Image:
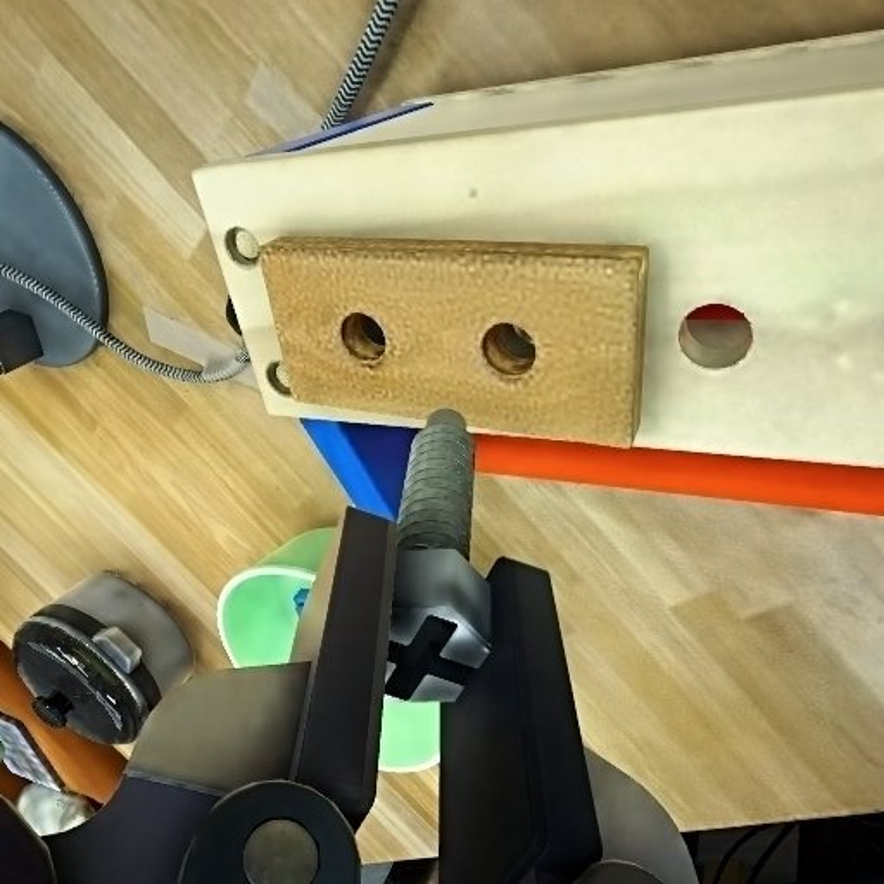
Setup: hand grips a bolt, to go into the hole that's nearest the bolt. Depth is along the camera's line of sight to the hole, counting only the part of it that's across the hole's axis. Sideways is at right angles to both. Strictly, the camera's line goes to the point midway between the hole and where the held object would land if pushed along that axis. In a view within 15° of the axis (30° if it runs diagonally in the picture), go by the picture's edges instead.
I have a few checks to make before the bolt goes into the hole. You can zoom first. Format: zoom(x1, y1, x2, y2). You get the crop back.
zoom(200, 270, 600, 670)
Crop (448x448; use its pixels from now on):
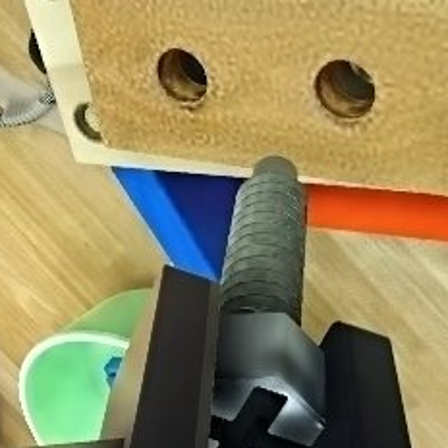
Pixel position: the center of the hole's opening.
(344, 90)
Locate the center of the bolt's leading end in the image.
(275, 173)
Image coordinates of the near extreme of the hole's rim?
(362, 69)
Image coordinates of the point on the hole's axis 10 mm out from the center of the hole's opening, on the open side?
(325, 113)
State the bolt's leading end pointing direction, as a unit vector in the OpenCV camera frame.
[0.07, -0.57, 0.82]
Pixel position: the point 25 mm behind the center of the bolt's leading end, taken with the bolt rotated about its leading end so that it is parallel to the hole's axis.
(199, 262)
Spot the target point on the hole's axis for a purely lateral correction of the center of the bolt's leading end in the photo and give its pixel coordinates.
(273, 174)
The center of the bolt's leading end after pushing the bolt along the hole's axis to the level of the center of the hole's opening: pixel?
(346, 89)
